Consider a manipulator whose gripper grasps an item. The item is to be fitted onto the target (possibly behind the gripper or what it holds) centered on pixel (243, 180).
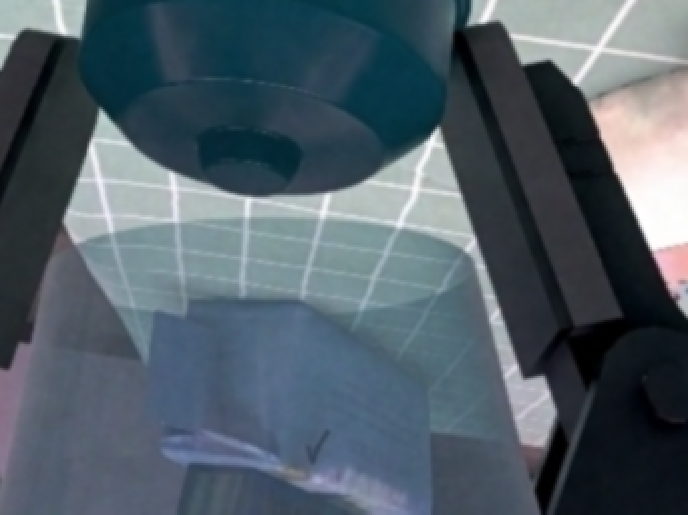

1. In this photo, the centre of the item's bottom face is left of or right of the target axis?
Right
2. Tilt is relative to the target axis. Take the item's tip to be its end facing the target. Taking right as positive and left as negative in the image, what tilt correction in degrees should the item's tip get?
9°
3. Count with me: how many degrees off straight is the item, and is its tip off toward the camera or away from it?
4 degrees, toward the camera.
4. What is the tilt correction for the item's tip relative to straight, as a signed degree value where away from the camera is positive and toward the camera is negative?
+4°
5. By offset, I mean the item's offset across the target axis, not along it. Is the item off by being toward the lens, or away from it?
Away from the lens, 9 mm.
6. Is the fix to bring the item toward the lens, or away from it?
Toward the lens, 9 mm.
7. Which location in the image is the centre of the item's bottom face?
(259, 276)
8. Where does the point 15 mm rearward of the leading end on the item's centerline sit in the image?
(262, 423)
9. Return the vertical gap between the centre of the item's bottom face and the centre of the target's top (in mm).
7
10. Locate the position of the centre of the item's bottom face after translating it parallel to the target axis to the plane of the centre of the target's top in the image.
(267, 214)
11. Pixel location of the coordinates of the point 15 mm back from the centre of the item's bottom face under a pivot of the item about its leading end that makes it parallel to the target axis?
(240, 420)
